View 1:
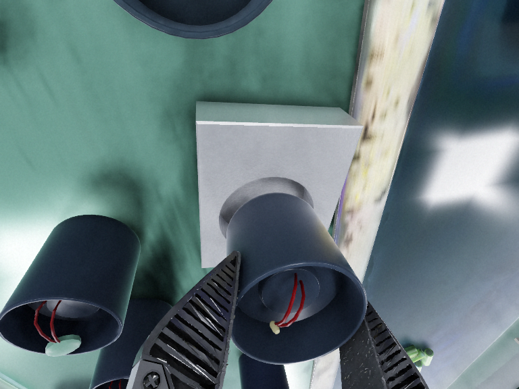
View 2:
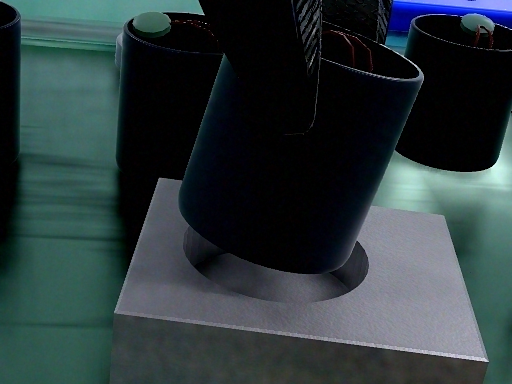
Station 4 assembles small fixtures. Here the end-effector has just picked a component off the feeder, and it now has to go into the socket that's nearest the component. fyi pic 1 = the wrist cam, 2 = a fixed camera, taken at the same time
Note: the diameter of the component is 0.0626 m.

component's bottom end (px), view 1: [273, 233]
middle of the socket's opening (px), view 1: [267, 217]
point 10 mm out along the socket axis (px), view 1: [270, 227]
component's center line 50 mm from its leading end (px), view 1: [289, 288]
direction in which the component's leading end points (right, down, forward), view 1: [-0.12, -0.42, 0.90]
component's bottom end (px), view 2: [262, 227]
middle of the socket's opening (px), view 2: [276, 249]
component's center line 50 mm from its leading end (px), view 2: [311, 95]
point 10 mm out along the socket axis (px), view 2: [280, 224]
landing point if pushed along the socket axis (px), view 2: [259, 251]
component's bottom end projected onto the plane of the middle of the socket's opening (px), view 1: [270, 223]

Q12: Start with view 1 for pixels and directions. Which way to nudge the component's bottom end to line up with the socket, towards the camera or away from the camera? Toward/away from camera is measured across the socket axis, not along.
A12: towards

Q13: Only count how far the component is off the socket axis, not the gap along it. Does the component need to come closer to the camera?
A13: Yes.

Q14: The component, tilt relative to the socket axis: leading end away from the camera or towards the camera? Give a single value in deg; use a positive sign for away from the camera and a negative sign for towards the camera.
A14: 12.1

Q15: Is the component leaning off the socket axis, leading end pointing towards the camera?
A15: no

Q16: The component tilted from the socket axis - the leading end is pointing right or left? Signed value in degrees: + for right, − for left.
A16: 0.6
